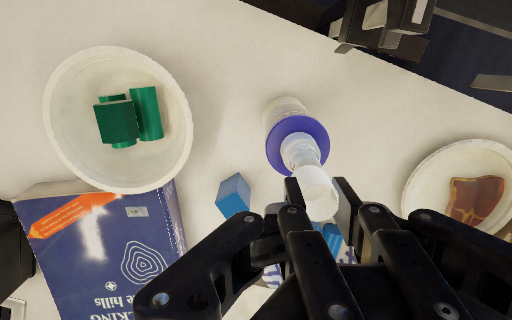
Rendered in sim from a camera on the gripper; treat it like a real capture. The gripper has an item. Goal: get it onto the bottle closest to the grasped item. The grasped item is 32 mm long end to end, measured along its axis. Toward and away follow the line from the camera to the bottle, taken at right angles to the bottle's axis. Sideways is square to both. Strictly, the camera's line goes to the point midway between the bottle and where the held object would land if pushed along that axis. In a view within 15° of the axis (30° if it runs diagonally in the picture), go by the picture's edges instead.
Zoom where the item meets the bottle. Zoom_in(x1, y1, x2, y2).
zoom_in(250, 140, 350, 240)
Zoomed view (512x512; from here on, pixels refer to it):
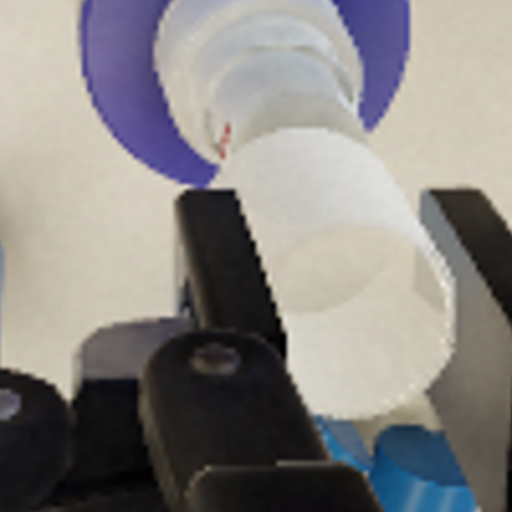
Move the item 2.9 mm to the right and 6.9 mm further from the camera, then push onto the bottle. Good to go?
Not yet. That move goes the wrong way. Tilt the item's rear end 3° to the left and 5° further from the camera, pivoting on its leading end. Move the item 2.9 mm to the right and 6.9 mm nearer to the camera. Then guide it straight on.
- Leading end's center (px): x=300, y=225
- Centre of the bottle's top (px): x=300, y=162
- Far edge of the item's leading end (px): x=337, y=312
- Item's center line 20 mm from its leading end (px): x=332, y=283
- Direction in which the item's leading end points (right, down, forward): [0.00, -0.23, 0.97]
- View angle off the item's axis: 21°
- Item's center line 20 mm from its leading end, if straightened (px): x=329, y=299
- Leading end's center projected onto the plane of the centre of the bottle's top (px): x=298, y=219
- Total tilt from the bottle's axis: 5°
